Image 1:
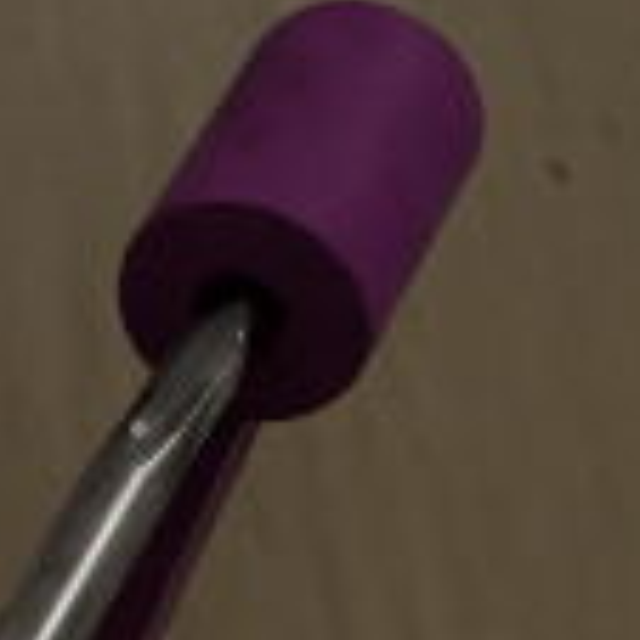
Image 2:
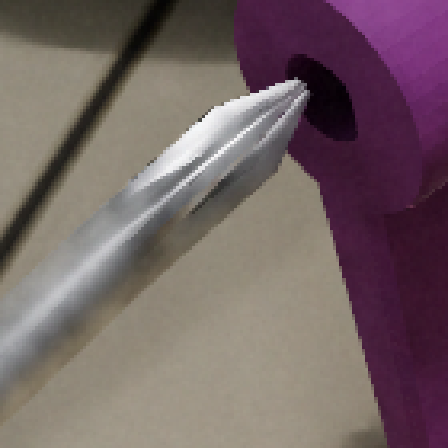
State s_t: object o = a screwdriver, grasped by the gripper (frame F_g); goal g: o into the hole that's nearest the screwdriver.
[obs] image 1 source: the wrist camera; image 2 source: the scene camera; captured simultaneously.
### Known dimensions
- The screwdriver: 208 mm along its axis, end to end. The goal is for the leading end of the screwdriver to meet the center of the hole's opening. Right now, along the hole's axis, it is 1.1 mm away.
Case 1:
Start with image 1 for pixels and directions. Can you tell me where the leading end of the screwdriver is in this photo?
(242, 305)

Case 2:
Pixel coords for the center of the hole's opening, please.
(241, 314)

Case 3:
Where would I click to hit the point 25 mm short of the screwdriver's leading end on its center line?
(68, 600)

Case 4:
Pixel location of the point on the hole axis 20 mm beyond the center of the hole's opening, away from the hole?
(130, 501)

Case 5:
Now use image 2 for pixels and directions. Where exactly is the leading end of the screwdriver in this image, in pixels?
(302, 86)

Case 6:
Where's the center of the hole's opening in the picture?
(321, 98)

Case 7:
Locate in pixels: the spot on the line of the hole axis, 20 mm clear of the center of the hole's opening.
(65, 263)

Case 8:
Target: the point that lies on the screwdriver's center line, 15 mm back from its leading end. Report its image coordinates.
(129, 249)

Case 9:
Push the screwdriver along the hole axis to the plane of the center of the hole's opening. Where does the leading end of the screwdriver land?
(316, 77)

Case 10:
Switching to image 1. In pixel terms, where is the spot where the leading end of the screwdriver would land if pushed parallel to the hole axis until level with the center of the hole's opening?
(248, 295)

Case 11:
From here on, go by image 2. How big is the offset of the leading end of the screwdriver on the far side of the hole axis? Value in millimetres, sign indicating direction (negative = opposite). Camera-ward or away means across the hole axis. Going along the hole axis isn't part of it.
-1.0

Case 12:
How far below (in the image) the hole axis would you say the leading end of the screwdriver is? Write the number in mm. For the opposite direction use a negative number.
-1.3

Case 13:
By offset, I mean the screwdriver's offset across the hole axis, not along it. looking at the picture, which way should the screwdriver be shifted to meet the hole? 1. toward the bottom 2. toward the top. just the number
1

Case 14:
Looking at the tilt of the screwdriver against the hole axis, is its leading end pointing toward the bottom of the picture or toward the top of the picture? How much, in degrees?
up, 10°

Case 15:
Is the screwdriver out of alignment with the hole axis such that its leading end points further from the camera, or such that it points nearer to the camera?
nearer

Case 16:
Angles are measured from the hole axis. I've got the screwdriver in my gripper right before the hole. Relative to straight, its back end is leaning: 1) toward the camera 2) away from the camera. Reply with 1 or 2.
2
